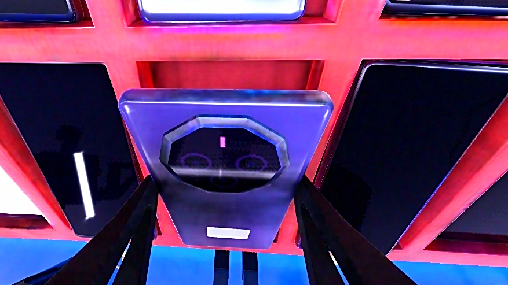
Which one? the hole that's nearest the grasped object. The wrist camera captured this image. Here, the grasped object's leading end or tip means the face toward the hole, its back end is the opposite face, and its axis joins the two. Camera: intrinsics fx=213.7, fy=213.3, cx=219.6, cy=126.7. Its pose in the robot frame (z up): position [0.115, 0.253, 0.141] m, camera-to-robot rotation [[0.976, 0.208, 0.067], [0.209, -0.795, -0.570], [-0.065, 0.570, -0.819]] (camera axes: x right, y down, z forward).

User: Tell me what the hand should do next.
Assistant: Tilt the grasped object's back end 10.5° to the near side, pivoting on its leading end. Shift the grasped object 2 mm to the far side. Then guide it straight in.

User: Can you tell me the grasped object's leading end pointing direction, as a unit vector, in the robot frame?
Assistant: [-0.05, 0.18, -0.98]

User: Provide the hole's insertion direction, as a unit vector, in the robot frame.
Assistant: [0.00, 0.00, -1.00]

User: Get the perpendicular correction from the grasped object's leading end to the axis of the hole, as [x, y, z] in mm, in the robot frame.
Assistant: [1.1, -2.1, 0.0]

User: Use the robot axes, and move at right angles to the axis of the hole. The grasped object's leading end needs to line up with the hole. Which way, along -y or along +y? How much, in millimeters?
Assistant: -y, 2 mm

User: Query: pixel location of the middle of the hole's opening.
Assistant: (227, 178)

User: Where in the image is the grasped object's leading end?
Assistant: (225, 194)

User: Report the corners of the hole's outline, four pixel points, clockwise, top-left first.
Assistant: (134, 59), (325, 59), (277, 242), (178, 237)

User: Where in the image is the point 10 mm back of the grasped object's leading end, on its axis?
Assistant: (224, 210)

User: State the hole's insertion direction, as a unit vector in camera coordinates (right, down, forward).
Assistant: [0.07, -0.57, 0.82]

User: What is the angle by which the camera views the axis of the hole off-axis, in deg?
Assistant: 48.3°

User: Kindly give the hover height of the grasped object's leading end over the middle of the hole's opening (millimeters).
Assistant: 16 mm

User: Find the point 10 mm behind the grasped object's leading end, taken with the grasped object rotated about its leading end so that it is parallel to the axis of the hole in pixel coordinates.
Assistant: (224, 208)

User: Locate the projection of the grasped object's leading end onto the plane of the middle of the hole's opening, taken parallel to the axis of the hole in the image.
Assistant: (226, 176)
